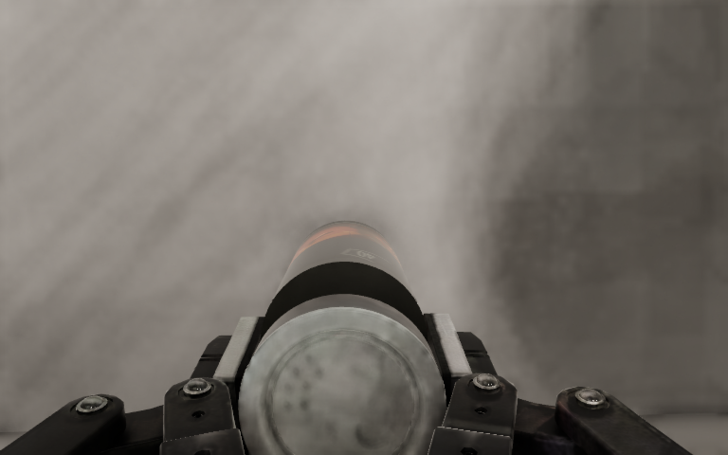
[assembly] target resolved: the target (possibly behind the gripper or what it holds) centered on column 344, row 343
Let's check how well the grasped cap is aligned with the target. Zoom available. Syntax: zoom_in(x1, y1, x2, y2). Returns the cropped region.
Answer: zoom_in(220, 125, 550, 455)
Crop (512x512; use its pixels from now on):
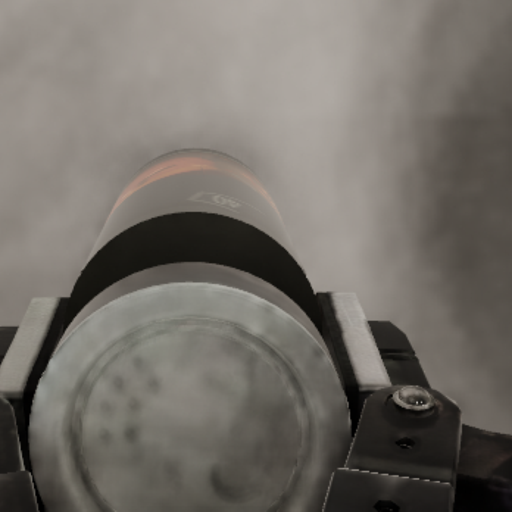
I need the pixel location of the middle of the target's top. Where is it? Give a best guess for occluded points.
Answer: [193, 339]
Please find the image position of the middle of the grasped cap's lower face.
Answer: [192, 406]
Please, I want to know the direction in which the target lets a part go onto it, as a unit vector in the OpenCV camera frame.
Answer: [-0.02, -0.14, 0.99]
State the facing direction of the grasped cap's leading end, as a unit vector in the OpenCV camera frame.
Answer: [-0.01, -0.12, 0.99]
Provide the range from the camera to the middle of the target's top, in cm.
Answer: 15.7 cm
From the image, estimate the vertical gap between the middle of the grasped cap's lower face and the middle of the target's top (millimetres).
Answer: 18.5 mm
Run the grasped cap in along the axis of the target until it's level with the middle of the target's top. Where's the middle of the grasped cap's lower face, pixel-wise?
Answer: [193, 360]
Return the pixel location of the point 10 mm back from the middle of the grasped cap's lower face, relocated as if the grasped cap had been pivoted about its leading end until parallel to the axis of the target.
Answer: [191, 436]
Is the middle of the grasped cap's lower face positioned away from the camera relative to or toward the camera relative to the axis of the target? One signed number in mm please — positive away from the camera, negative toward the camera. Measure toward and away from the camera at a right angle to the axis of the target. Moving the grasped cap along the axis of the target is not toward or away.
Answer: 3.4
